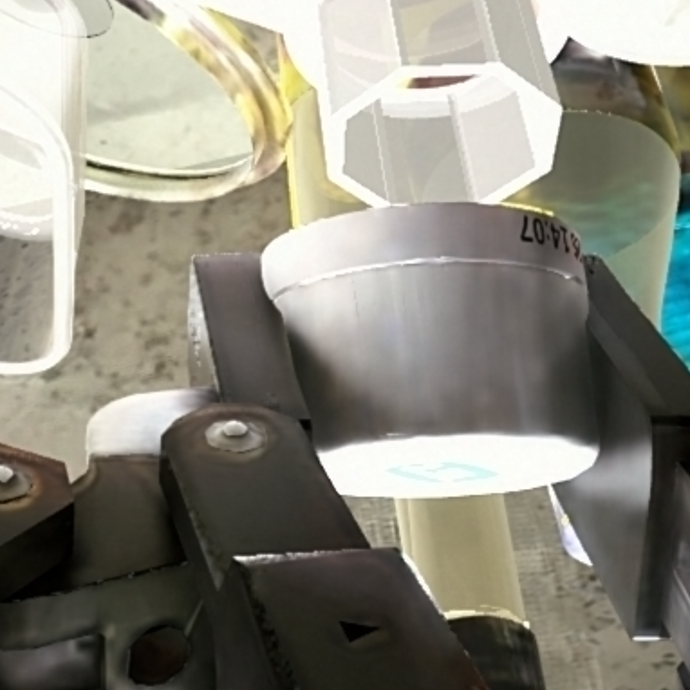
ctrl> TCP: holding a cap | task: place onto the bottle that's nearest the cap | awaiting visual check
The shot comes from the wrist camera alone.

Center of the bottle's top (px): [441, 143]
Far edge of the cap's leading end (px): [430, 289]
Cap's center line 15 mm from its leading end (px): [433, 399]
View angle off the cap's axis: 74°
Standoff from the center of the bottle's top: 14 mm
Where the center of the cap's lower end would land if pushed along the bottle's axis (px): [399, 149]
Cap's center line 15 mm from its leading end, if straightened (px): [439, 376]
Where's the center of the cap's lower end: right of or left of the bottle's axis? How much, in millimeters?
Left, 4 mm
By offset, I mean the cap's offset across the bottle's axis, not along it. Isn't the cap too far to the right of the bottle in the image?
No
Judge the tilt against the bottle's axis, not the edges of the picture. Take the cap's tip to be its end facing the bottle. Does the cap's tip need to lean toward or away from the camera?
It needs to lean away from the camera.
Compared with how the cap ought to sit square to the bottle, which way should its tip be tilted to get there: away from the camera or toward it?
Away from the camera
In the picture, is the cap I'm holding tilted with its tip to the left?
No
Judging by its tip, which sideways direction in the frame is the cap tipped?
Right
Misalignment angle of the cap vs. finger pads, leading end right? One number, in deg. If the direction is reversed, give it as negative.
0
